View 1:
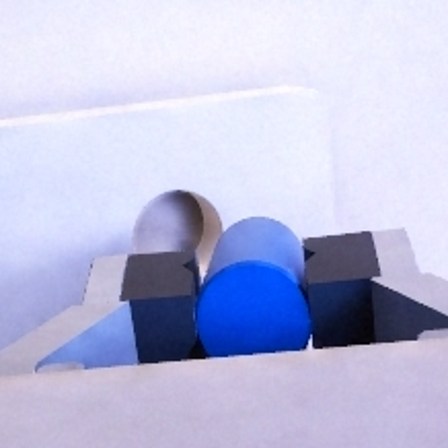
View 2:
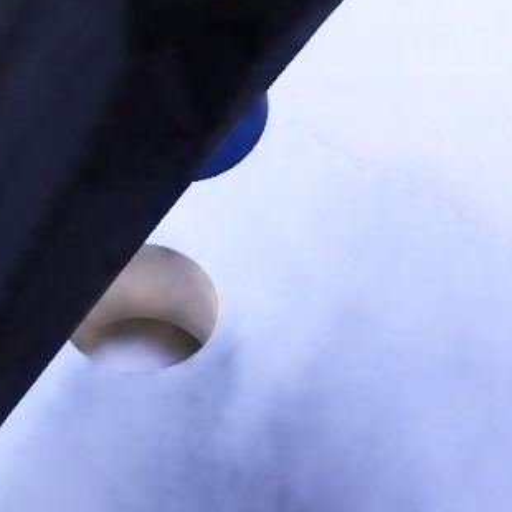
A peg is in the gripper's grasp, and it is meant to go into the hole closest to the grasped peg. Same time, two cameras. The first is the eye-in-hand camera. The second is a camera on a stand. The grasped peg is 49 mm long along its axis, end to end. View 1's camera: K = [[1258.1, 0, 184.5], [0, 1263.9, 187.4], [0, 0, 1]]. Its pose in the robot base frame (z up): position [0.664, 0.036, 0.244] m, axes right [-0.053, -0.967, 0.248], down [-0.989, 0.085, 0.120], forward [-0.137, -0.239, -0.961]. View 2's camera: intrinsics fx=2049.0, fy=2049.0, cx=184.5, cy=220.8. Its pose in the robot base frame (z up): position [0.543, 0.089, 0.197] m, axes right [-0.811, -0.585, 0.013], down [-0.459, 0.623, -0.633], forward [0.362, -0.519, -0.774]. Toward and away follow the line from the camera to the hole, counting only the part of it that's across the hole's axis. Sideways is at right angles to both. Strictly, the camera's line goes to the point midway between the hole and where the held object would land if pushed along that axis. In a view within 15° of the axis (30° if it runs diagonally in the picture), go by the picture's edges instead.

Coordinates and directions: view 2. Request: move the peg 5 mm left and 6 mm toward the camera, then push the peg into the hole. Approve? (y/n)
No. Tilt the peg's tail end 12.8° right and 13.7° away from the camera, pivoting on its leading end. Then make that move, and slide it straight in.
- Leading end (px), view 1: [258, 262]
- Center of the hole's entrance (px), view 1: [178, 236]
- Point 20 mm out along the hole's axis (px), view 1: [206, 255]
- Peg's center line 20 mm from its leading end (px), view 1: [256, 282]
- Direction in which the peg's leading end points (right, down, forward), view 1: [0.07, -0.10, 0.99]
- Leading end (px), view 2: [193, 114]
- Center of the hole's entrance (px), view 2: [139, 305]
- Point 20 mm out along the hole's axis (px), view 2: [138, 186]
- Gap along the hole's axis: 25 mm
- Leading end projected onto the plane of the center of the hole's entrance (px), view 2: [189, 265]
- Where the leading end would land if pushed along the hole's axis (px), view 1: [218, 239]
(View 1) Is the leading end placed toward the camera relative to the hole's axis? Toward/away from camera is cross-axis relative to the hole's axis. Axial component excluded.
No
